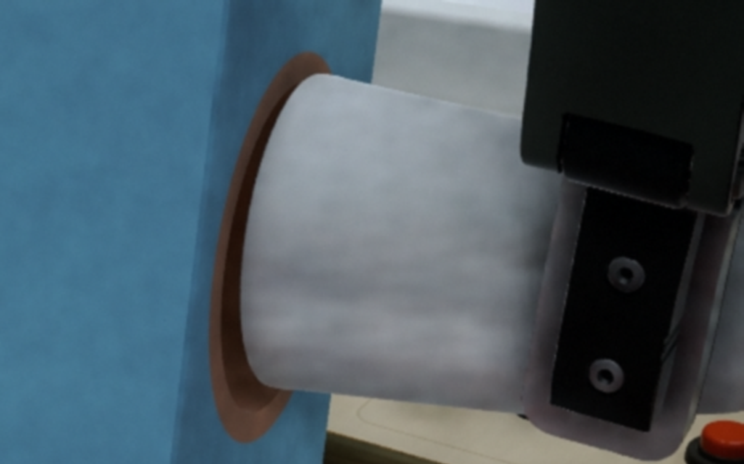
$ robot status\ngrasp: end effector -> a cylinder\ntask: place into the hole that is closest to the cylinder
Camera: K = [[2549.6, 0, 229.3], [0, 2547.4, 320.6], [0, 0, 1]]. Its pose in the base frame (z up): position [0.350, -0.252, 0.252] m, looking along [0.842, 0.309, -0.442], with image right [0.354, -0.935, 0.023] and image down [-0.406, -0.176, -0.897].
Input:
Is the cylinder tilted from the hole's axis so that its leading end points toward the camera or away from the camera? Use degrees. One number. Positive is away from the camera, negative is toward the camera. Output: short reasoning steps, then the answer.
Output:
Leading end at [295, 230]
50 mm back along its center line: [638, 288]
If it were straight, that would be at [638, 290]
The difference has a component of 0.6 px toward the camera
At about 1.17 px/mm, that's 0.6 / 1.17 = 0.5 mm
Its back end leans asin(0.5 / 50) = 1° that way, so its leading end points away from the camera
Answer: 1
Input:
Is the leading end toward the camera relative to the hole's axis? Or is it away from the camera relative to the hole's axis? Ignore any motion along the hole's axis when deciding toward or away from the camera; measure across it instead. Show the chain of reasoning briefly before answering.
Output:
Leading end at [295, 230], hole at [280, 248]
Gap along the axis ≈ 2.2 mm
Pushed straight in, it lands at [281, 228]
Its miss has a component of 3.1 px toward the camera
Scale that way ≈ 2.05 px/mm
Offset = 3.1 / 2.05 = 1.5 mm
Answer: Toward
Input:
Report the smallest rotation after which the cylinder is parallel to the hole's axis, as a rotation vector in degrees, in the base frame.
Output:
[1, 0, 0]
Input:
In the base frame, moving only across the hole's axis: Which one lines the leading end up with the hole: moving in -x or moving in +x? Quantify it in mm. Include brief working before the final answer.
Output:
Move down in the image ≈ 2.9 mm, along [-0.43, 0.00, -0.90]
Move away from the camera ≈ 1.5 mm, along [0.90, 0.00, -0.43]
x: 2.9 × -0.43 + 1.5 × 0.9 = 0.1 mm
Answer: +x, 0.1 mm
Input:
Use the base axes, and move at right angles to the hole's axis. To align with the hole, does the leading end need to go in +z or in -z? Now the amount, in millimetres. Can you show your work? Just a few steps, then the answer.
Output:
Move down in the image ≈ 2.9 mm, along [-0.43, 0.00, -0.90]
Move away from the camera ≈ 1.5 mm, along [0.90, 0.00, -0.43]
z: 2.9 × -0.9 + 1.5 × -0.43 = -3.3 mm
Answer: -z, 3.3 mm
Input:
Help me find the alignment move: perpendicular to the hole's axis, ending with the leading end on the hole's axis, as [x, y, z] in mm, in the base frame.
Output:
[0.1, 0.0, -3.3]
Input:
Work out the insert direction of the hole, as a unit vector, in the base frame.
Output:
[0.00, 1.00, 0.00]
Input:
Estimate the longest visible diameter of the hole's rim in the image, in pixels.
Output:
334 px
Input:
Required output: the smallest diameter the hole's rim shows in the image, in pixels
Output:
98 px
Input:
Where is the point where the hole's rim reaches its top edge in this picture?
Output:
[309, 83]
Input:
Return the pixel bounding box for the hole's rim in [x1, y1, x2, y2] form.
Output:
[221, 82, 334, 412]
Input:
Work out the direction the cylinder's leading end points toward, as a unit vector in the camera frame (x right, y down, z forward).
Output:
[-0.93, -0.17, 0.32]
